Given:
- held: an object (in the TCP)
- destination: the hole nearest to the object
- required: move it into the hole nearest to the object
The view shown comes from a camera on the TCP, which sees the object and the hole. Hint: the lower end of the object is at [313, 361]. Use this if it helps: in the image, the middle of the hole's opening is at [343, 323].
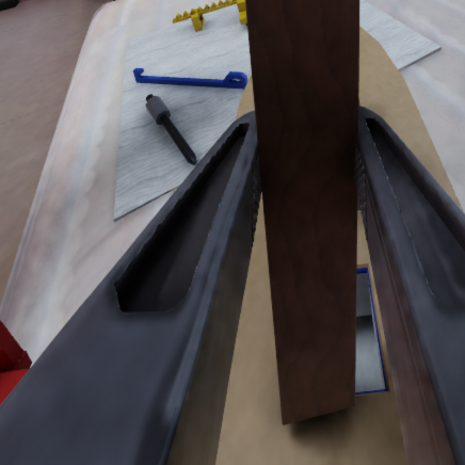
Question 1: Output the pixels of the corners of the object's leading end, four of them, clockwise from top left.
[278, 322], [337, 308], [354, 408], [283, 428]
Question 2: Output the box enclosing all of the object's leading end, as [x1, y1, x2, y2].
[278, 308, 354, 428]
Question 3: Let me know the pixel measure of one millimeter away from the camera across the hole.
4.0
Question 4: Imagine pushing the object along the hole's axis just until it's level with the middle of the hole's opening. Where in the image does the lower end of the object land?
[314, 368]
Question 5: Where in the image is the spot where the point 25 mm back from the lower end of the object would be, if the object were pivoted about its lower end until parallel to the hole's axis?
[303, 309]
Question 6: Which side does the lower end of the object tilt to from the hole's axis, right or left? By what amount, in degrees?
5 deg left
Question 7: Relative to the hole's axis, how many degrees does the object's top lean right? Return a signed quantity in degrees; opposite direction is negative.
5
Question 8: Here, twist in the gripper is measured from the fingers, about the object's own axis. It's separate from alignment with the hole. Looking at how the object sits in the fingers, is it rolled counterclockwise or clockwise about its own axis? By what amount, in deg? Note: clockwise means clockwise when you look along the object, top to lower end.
8 deg counterclockwise
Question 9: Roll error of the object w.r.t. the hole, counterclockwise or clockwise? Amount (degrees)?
7 deg counterclockwise
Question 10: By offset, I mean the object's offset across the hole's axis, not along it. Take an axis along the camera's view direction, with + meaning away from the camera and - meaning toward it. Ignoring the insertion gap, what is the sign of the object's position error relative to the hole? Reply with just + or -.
-
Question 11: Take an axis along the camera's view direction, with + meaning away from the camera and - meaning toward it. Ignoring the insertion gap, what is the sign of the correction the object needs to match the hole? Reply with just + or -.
+
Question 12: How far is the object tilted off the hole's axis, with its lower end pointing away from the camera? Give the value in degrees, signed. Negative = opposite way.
3
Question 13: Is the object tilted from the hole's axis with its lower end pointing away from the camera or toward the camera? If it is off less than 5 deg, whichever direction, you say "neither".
neither
